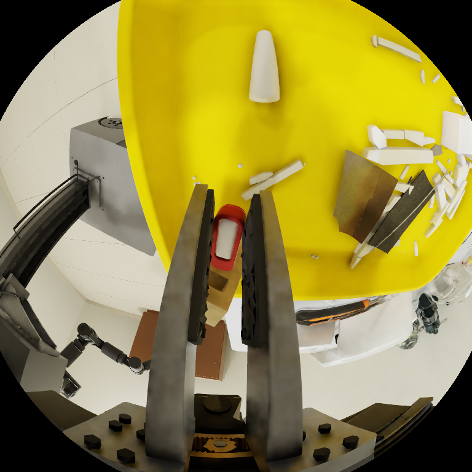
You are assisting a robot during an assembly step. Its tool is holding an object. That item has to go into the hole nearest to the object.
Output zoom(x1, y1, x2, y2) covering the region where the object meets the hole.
zoom(170, 190, 310, 330)
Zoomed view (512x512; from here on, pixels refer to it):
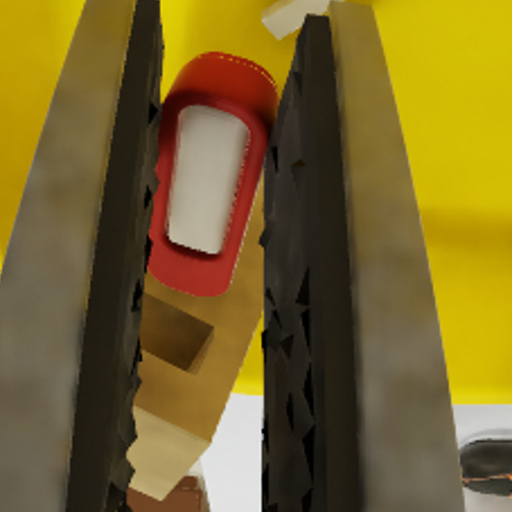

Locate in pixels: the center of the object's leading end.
(190, 273)

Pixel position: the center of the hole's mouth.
(165, 331)

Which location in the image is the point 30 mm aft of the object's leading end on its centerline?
(217, 131)

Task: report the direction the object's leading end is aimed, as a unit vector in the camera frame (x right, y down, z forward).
[-0.16, 0.65, 0.74]

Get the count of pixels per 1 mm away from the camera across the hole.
5.1

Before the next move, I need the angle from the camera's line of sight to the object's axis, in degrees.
32°

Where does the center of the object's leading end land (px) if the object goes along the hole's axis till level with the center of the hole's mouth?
(167, 321)

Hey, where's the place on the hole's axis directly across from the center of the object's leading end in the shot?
(188, 284)

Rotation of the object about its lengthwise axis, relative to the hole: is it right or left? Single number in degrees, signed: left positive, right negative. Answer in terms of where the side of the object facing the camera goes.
-6

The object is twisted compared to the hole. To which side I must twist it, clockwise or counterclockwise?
Clockwise

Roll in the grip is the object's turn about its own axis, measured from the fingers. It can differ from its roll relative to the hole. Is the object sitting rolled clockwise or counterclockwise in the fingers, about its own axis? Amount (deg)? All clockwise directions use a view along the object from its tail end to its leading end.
Clockwise, 14°

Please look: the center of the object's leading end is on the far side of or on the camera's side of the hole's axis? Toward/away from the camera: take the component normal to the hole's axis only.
Far side

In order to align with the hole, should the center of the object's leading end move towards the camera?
Yes

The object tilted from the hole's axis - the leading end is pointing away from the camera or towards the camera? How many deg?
Away, 8°

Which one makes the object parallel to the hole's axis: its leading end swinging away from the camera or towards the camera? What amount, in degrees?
Towards, 8°

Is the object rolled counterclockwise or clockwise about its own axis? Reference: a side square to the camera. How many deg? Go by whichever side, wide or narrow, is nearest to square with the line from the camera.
Clockwise, 8°

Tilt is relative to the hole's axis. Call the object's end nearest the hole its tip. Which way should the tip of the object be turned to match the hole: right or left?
Left

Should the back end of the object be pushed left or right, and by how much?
Right, 8°
